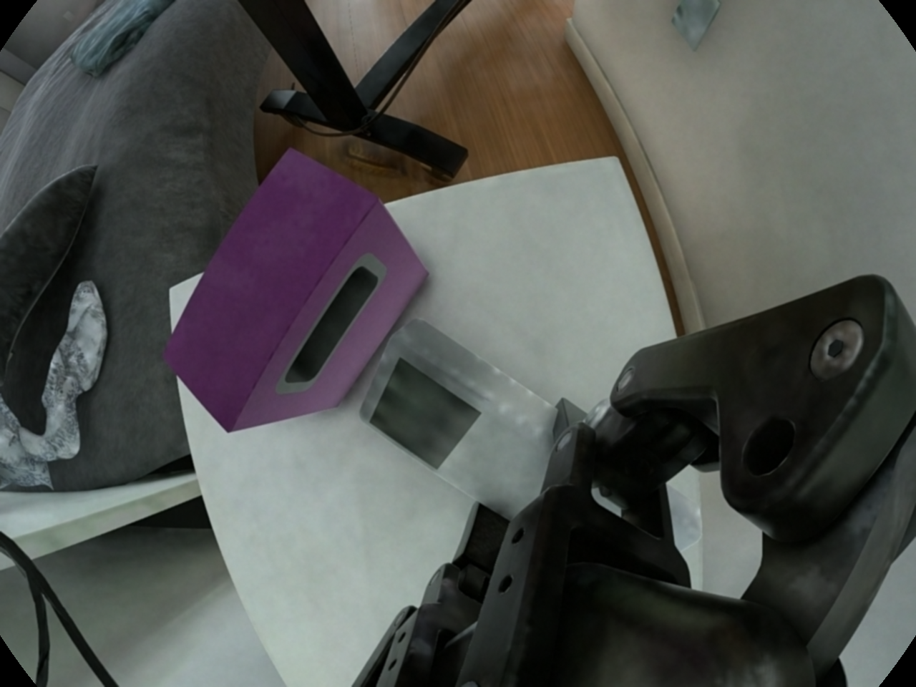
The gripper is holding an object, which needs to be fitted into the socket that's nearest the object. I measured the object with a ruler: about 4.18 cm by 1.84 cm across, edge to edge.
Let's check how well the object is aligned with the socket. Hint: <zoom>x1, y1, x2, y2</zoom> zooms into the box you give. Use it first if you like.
<zoom>300, 230, 660, 590</zoom>
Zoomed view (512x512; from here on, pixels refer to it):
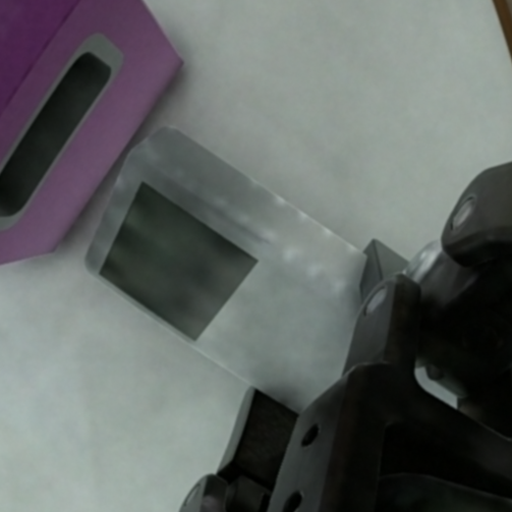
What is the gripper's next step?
Twist the object 33.2° clockwise, as seen from its back end. Then guide it straight in.
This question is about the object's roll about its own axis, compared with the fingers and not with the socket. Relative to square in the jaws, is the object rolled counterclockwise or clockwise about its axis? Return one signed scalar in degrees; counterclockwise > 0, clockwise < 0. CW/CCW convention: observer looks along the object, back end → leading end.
19.8
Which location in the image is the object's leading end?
(117, 196)
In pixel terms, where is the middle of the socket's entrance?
(46, 139)
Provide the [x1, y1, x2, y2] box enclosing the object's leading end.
[76, 118, 164, 266]
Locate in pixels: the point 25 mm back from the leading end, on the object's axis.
(206, 258)
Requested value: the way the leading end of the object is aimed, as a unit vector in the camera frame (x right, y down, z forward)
[-0.83, -0.56, 0.09]
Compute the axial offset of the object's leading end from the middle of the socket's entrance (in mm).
23.2
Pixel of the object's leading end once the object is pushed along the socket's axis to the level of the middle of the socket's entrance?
(45, 140)
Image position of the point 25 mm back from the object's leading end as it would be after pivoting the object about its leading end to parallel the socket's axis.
(204, 260)
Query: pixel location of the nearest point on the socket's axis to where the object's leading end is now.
(118, 195)
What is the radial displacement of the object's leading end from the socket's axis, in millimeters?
0.5
